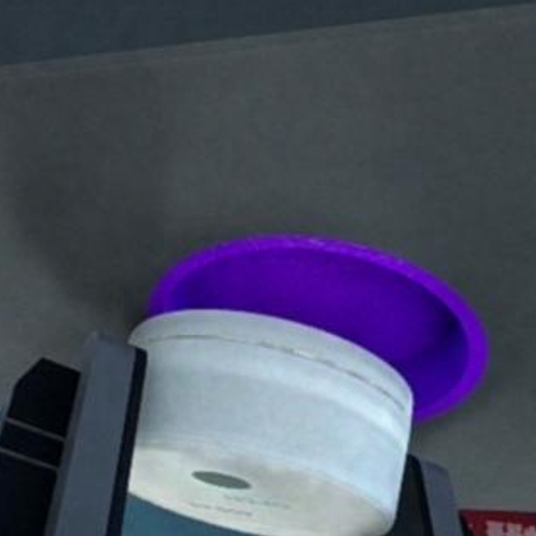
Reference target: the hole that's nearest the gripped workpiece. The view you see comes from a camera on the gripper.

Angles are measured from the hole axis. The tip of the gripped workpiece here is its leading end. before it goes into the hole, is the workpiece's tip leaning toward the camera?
yes
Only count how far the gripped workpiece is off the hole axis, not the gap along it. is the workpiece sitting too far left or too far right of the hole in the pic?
too far left
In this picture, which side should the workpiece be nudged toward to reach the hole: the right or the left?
It should be nudged toward the right.
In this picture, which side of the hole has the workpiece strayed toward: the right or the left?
It has strayed toward the left.
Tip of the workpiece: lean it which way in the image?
Left
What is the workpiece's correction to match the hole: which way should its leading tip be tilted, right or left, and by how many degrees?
Left, 3 degrees
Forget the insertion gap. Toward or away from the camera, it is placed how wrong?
Too far away from the camera
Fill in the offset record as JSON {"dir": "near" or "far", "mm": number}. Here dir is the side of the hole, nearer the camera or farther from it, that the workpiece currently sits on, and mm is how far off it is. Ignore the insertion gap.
{"dir": "far", "mm": 3.8}
